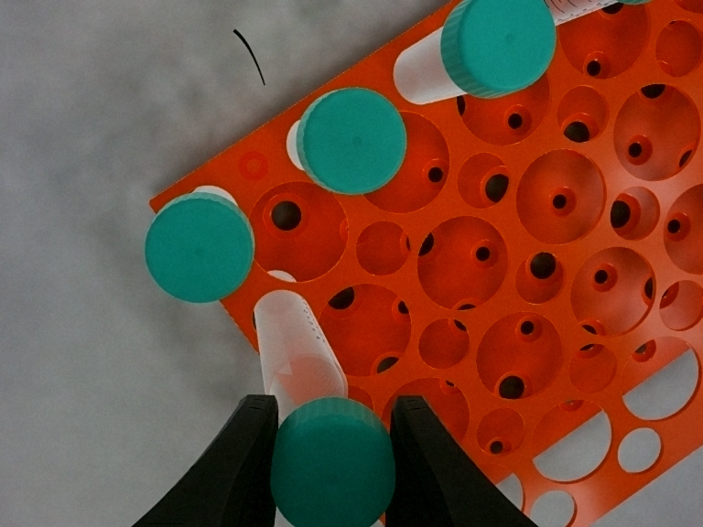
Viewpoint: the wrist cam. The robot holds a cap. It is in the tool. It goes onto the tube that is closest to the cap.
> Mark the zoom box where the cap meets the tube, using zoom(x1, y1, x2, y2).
zoom(170, 260, 430, 520)
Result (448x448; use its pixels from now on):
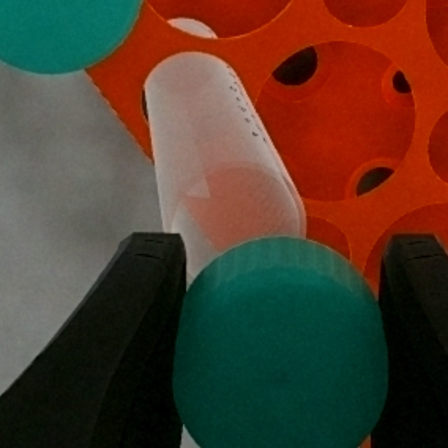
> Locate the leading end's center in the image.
(279, 338)
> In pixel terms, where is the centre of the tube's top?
(236, 229)
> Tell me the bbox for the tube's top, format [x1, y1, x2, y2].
[164, 160, 307, 297]
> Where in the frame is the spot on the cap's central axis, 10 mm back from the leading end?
(280, 375)
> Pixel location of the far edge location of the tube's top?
(255, 294)
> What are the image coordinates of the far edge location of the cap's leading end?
(306, 438)
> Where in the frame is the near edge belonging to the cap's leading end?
(252, 238)
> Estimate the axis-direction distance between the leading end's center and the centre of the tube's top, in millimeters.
20.1 mm
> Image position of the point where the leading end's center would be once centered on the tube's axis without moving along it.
(256, 303)
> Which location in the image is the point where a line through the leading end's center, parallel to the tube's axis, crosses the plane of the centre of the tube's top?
(256, 260)
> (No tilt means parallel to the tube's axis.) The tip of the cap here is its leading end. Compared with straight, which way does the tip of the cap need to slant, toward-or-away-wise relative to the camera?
Toward the camera
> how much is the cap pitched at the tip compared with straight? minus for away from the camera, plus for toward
-9°
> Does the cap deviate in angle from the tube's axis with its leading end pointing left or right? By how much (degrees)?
right, 5 deg
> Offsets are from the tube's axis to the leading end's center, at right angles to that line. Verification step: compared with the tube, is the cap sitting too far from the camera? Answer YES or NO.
YES
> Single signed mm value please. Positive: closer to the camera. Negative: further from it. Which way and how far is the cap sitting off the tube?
-4.4
